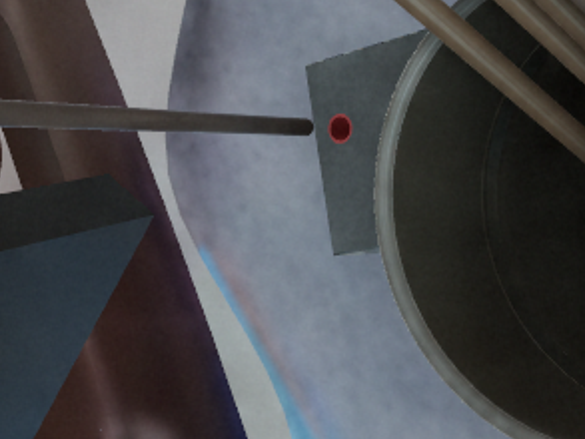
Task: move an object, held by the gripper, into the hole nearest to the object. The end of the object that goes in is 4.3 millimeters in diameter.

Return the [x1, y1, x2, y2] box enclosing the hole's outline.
[330, 116, 350, 140]

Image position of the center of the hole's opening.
x=340, y=128

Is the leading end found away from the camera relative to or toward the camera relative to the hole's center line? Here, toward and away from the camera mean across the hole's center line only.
away

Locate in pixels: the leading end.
x=308, y=127

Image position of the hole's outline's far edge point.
x=330, y=128

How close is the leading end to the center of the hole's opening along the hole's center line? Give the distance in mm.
7.9 mm

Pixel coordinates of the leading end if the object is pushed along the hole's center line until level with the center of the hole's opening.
x=330, y=128

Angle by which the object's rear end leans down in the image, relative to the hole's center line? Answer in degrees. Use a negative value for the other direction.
0

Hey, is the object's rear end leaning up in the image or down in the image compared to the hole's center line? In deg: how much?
0°

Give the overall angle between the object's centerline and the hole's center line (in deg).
0°
